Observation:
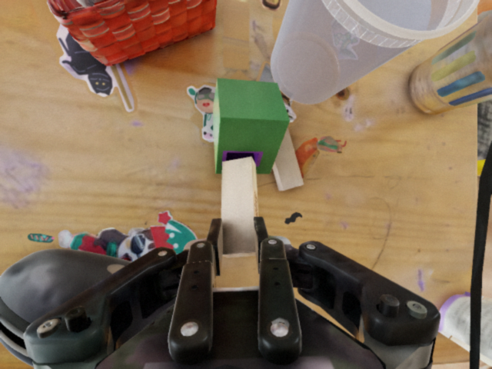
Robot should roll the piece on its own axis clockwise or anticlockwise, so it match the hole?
clockwise
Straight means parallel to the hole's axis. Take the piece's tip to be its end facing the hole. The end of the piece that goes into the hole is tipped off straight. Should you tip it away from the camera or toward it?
away
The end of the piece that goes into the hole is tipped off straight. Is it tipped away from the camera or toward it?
toward
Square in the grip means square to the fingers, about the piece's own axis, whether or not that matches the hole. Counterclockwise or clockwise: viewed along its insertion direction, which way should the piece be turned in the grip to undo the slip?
It should be turned clockwise in the grip.
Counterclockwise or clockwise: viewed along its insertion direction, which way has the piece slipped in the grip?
It has slipped counterclockwise in the grip.
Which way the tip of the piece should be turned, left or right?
It should be turned to the left.
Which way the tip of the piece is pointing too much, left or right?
It points too much to the right.
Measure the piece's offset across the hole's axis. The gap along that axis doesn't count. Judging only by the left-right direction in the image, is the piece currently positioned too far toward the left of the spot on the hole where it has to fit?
Yes
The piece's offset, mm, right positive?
-2.7 mm
